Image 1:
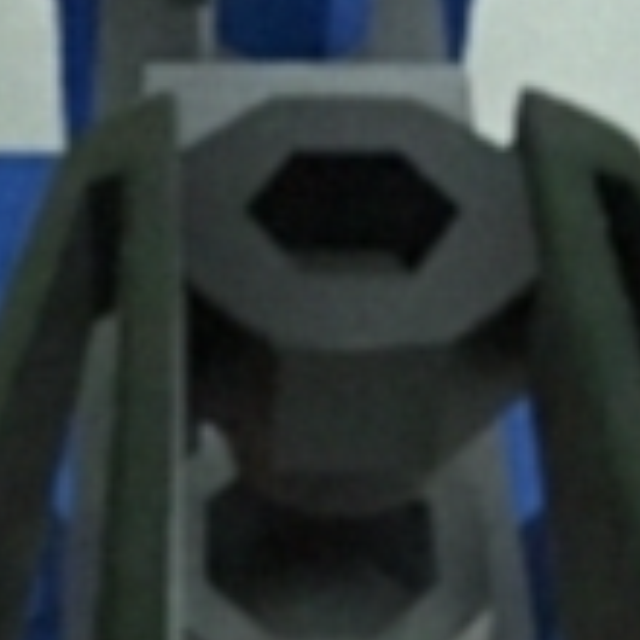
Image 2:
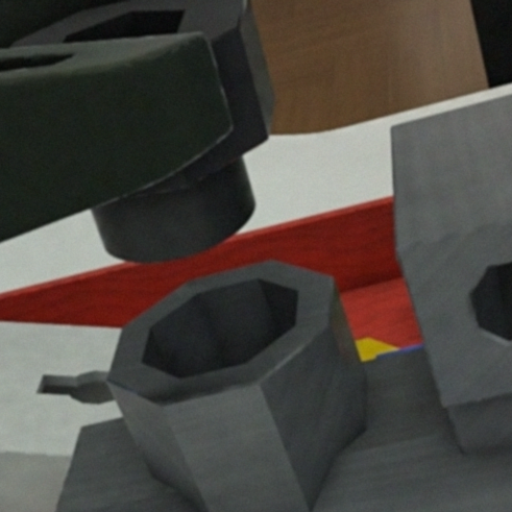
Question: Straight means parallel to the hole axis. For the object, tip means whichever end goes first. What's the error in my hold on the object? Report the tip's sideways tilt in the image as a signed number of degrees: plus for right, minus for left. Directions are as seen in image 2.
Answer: -4°
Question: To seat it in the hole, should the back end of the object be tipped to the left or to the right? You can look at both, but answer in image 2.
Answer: left
